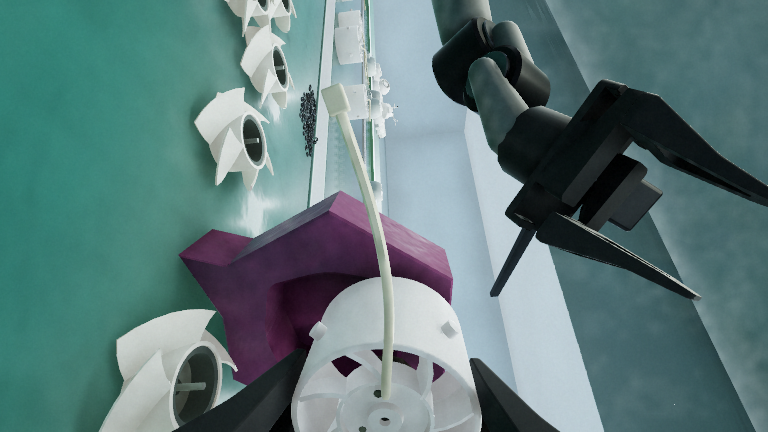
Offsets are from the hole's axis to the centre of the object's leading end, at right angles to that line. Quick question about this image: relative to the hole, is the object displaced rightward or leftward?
It's displaced rightward.

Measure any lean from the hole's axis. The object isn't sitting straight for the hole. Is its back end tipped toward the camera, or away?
Toward

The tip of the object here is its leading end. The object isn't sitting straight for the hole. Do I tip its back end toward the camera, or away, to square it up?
Away

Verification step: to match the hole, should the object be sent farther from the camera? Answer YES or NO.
YES

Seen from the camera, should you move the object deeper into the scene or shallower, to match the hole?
Deeper

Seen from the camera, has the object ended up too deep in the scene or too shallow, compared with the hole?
Too shallow
